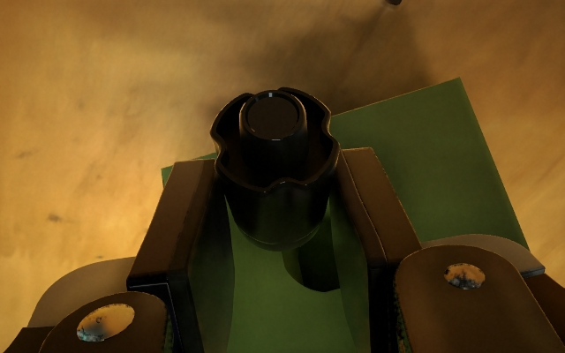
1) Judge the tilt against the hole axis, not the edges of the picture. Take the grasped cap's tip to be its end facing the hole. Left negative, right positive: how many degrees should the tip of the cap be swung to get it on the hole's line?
13°
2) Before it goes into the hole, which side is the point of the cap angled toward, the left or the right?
It's angled toward the left.
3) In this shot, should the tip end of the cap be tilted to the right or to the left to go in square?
It should be tilted to the right.
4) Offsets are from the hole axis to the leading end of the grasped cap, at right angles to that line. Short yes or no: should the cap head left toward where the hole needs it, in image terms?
No
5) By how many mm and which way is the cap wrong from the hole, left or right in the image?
7 mm left
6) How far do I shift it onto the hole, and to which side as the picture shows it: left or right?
7 mm to the right
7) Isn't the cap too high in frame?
Yes
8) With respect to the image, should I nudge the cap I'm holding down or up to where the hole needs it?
down
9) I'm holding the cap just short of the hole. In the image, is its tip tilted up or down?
Down
